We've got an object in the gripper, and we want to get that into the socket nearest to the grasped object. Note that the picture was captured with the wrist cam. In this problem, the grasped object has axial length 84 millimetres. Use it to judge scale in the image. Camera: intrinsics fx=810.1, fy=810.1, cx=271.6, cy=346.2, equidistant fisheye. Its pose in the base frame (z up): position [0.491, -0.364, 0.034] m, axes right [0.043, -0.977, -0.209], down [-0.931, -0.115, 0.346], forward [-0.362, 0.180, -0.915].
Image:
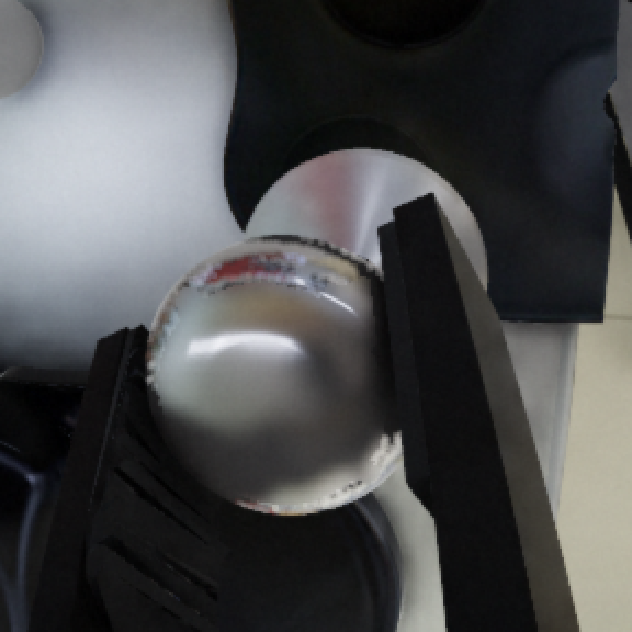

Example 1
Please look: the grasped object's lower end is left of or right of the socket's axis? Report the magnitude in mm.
14.2 mm right
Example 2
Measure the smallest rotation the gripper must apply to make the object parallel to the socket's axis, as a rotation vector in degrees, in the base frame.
[4, -2, 0]
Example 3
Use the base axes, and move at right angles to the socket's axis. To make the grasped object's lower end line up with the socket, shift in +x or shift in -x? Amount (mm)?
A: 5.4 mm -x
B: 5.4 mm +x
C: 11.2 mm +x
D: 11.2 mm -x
A
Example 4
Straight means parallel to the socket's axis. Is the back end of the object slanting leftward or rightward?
It slants leftward.
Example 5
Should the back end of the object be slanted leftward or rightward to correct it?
It should be slanted rightward.
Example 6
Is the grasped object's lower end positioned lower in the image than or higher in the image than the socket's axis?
Higher
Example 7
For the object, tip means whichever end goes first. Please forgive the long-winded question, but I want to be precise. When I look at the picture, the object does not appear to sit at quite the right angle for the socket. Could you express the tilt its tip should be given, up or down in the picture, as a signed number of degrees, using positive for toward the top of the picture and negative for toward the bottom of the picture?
+2°
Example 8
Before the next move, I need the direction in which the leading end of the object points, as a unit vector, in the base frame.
[-0.04, -0.06, -1.00]
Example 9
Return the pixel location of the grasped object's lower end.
(364, 272)
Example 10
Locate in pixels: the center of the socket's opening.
(358, 201)
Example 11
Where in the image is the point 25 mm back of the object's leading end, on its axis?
(344, 298)
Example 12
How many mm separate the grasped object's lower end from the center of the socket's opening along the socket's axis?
Can't tell exactly from nearly end-on: about 92 to 124 mm. A look from the side would settle it.
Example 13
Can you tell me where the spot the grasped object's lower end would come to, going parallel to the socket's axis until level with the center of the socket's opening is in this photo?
(395, 190)
